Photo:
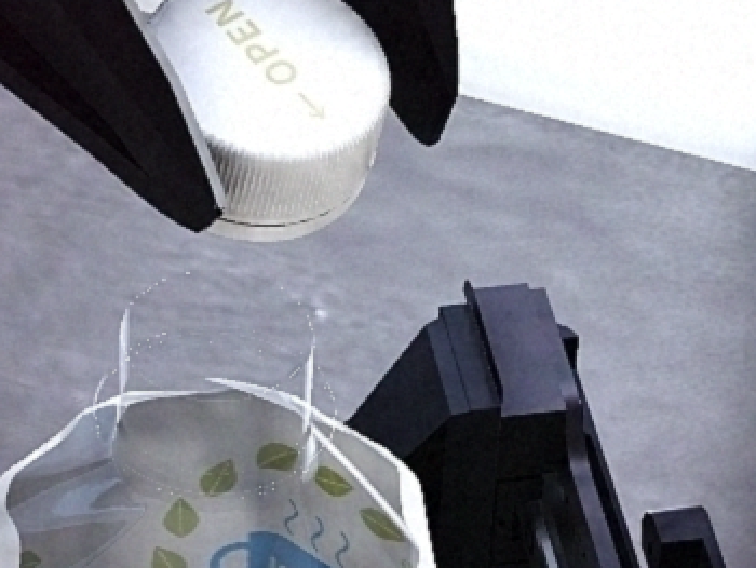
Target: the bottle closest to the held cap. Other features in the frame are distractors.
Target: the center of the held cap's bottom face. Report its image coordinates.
(246, 142)

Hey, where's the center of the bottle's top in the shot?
(217, 333)

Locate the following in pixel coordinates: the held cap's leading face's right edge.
(368, 158)

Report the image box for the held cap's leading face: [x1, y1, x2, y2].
[122, 46, 368, 242]

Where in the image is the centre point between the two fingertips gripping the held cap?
(321, 189)

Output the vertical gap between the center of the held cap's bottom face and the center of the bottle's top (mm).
31.9 mm

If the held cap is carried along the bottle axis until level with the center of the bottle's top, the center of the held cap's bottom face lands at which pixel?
(239, 337)

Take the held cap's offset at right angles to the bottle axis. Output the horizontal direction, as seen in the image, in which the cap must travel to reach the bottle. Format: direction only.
left

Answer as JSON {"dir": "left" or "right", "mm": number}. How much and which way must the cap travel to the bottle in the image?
{"dir": "left", "mm": 2.8}

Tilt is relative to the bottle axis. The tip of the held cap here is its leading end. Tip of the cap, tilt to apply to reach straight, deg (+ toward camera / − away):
11°

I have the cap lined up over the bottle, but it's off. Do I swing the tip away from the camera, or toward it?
Toward the camera.

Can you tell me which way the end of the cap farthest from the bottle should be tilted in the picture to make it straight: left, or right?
Left

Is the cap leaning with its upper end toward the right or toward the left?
Its upper end is leaning toward the right.
